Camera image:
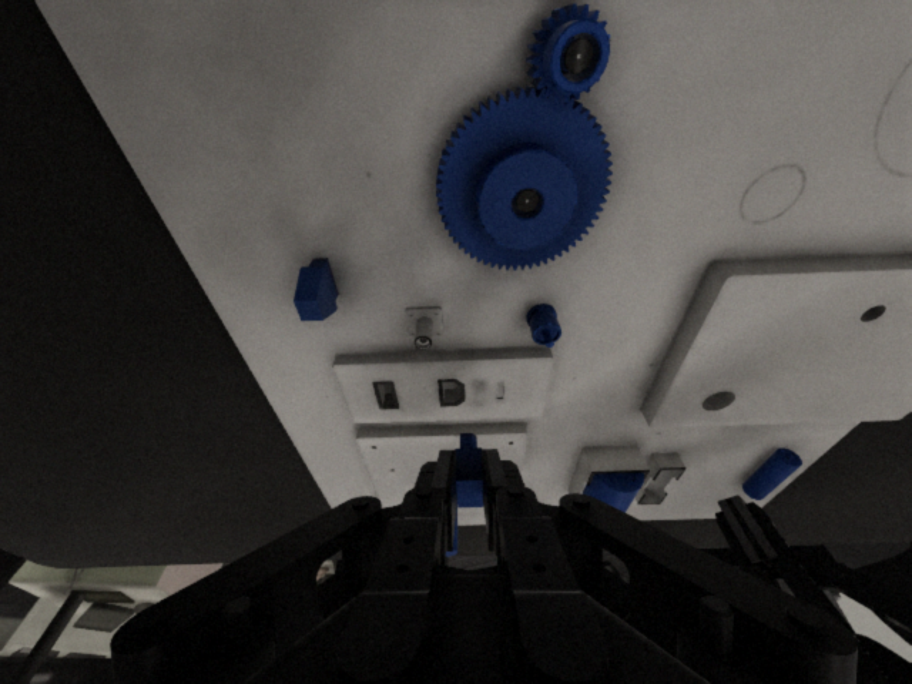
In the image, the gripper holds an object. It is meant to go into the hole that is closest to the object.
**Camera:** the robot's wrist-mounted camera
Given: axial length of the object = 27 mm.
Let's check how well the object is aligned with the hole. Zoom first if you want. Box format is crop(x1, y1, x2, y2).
crop(380, 330, 580, 530)
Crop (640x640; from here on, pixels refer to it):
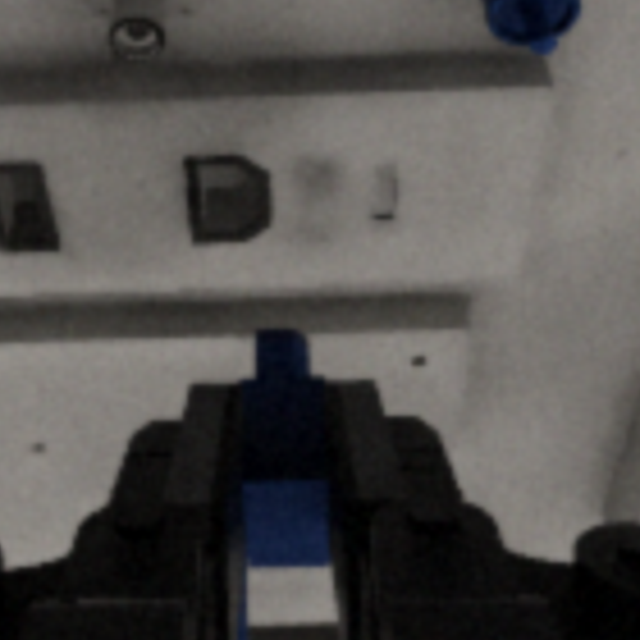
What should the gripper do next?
Tilt the object's back end 4 degrees farther from the camera, pivoting on its leading end. Move the object 8 mm left. Then push it straight in.
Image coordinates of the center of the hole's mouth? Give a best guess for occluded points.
(229, 201)
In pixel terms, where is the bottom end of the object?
(283, 364)
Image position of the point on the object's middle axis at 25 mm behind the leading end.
(287, 515)
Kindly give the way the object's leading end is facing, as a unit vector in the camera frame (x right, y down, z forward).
[0.01, -0.59, 0.81]
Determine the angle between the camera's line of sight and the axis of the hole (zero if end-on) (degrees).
49 degrees
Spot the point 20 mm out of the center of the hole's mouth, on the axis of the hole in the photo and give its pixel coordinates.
(229, 294)
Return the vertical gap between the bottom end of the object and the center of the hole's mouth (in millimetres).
33 mm
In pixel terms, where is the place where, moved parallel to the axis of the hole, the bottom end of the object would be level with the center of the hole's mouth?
(276, 199)
